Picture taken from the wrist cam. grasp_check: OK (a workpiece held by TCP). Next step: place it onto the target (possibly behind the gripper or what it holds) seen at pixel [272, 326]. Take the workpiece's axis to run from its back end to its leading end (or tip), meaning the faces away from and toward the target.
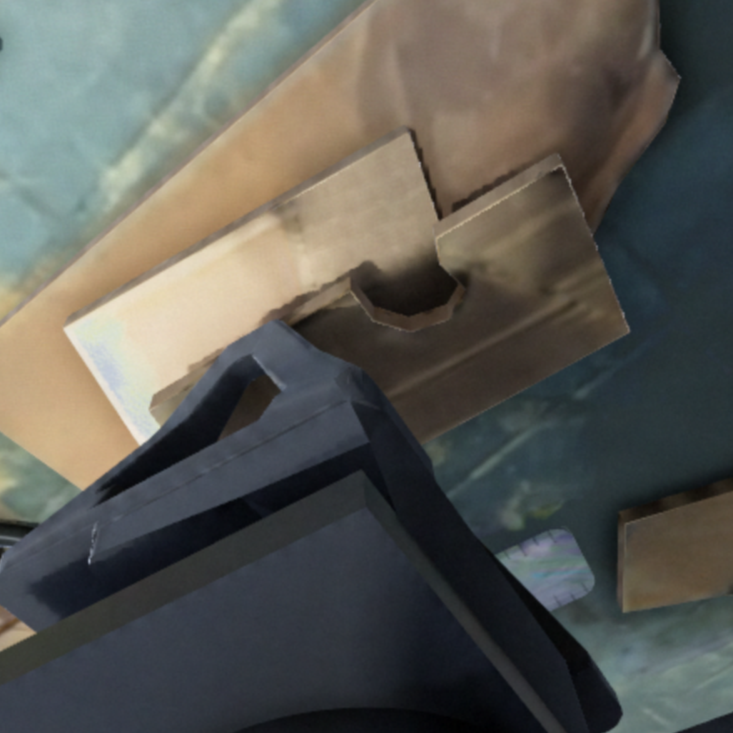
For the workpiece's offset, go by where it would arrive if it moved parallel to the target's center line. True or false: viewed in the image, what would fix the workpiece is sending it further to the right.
False
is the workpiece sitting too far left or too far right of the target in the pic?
too far right
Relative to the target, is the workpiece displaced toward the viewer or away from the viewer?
Away from the viewer
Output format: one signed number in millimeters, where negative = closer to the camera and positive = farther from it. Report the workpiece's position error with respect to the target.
3
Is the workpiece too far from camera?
Yes
